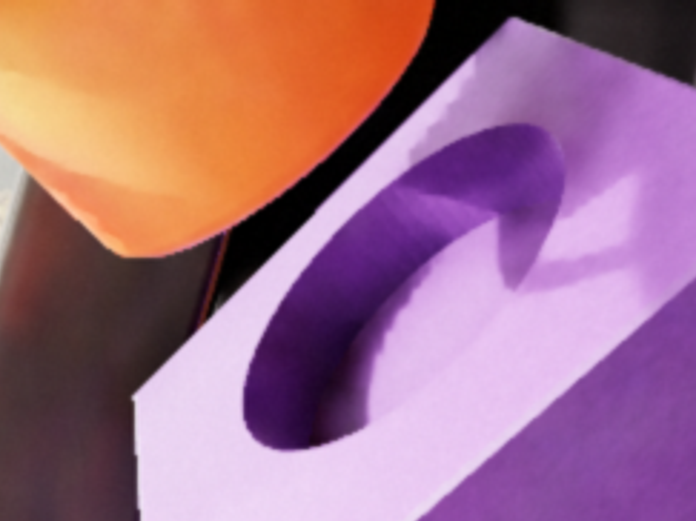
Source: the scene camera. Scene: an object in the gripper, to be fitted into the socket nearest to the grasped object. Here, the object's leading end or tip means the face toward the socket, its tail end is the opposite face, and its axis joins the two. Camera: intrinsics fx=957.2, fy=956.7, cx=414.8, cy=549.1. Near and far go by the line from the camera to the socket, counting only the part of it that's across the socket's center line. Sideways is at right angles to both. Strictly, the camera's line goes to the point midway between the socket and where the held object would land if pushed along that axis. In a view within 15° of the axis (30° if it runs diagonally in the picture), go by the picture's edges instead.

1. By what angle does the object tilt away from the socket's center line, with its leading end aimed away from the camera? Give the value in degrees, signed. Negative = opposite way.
3
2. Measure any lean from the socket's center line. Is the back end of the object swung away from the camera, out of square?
No
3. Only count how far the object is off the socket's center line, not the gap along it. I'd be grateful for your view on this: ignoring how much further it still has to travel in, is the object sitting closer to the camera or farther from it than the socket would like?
farther
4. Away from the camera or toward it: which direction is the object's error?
Away from the camera.
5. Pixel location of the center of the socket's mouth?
(388, 282)
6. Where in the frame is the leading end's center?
(267, 120)
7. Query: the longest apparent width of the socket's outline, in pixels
426 px
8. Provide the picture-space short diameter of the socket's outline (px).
174 px
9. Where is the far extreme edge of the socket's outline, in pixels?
(340, 227)
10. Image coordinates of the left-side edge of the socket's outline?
(245, 425)
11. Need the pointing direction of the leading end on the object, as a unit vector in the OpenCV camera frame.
[0.52, 0.56, 0.64]
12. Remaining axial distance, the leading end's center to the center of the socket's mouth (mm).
24 mm
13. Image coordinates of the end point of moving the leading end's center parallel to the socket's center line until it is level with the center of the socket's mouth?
(380, 243)
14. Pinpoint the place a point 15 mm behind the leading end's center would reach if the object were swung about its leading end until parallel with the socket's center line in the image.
(185, 29)
